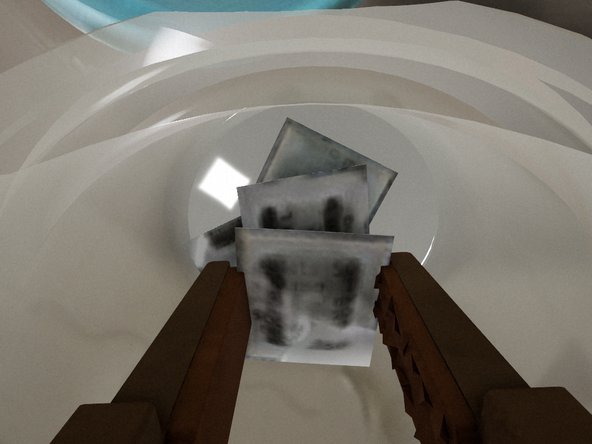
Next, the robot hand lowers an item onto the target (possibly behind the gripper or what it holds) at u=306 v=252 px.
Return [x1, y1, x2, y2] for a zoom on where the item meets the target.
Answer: [180, 180, 430, 430]
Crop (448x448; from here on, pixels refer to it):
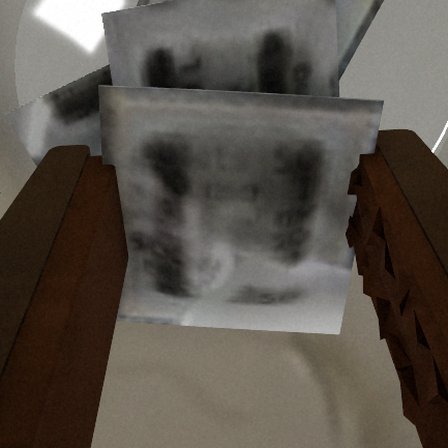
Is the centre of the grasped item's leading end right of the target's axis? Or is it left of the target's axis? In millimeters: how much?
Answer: 0.4 mm right
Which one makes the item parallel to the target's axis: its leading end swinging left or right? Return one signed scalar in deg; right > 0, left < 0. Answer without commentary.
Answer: 1
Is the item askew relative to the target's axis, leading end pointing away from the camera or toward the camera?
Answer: toward
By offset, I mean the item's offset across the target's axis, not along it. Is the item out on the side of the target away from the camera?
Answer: Yes
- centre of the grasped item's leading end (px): (232, 211)
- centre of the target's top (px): (227, 130)
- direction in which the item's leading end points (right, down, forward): [0.01, -0.44, 0.90]
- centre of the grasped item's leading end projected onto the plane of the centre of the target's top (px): (231, 181)
